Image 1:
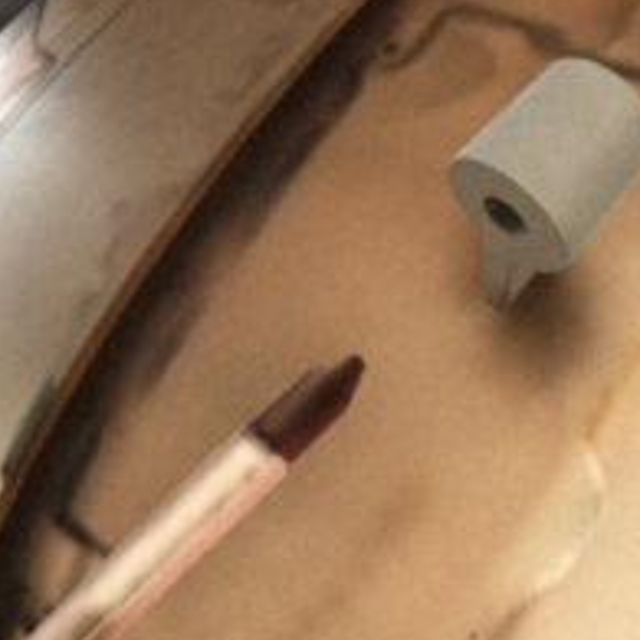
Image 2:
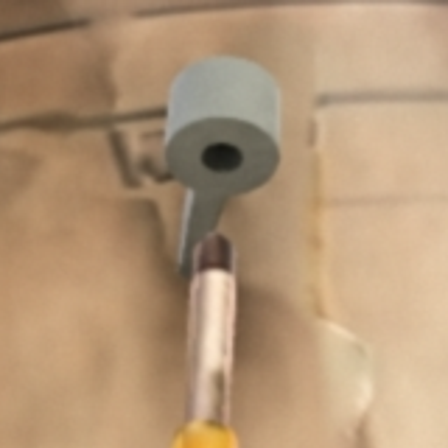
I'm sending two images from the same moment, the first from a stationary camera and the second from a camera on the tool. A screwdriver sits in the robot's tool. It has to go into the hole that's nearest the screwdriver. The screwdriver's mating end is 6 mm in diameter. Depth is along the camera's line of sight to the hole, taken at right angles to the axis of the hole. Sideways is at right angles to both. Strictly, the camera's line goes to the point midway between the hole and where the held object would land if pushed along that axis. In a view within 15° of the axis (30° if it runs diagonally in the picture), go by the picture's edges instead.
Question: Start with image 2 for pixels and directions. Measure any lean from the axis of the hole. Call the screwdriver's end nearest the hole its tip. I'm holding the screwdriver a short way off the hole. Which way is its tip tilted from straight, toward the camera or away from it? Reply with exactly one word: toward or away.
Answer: away

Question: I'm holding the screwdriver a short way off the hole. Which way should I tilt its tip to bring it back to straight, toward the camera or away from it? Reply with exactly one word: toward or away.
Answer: toward

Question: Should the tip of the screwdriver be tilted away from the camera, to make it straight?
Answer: No

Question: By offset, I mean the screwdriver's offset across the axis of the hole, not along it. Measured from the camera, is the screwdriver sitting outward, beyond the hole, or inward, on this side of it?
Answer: Inward

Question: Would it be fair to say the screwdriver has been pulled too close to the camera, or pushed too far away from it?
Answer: pulled

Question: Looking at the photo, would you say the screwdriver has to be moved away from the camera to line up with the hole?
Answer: Yes
